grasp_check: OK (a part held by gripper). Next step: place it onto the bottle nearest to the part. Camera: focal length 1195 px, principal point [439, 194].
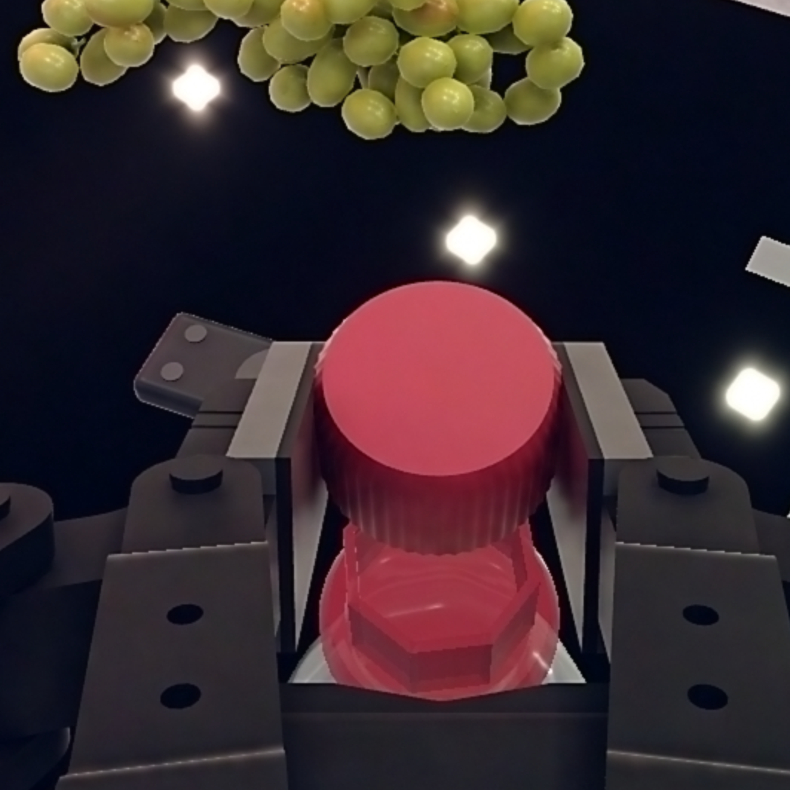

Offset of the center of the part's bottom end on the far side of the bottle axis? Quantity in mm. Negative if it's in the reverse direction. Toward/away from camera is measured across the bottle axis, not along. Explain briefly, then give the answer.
Lower end at [437, 443], bottle at [439, 555]
Gap along the axis ≈ 5.4 mm
Pushed straight on, it lands at [437, 465]
Its miss has a component of 90.1 px farther from the camera
Scale that way ≈ 7.19 px/mm
Offset = 90.1 / 7.19 = 12.5 mm
So: 12.5
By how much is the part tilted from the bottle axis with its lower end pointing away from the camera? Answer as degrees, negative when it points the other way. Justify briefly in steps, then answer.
If it were straight, the part would be seen about 31° from end-on
It's seen about 31° from end-on
Its top leans 31 - 31 = 0°
So: 0
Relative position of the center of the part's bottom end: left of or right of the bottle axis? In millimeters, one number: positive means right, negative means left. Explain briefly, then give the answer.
Lower end at [437, 443], bottle at [439, 555]
Gap along the axis ≈ 5.4 mm
Pushed straight on, it lands at [437, 465]
Its miss has a component of 2.6 px left
Scale that way ≈ 7.9 px/mm
Offset = 2.6 / 7.9 = 0.3 mm
So: -0.3
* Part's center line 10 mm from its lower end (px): [438, 400]
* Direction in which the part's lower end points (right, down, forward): [0.00, 0.67, 0.74]
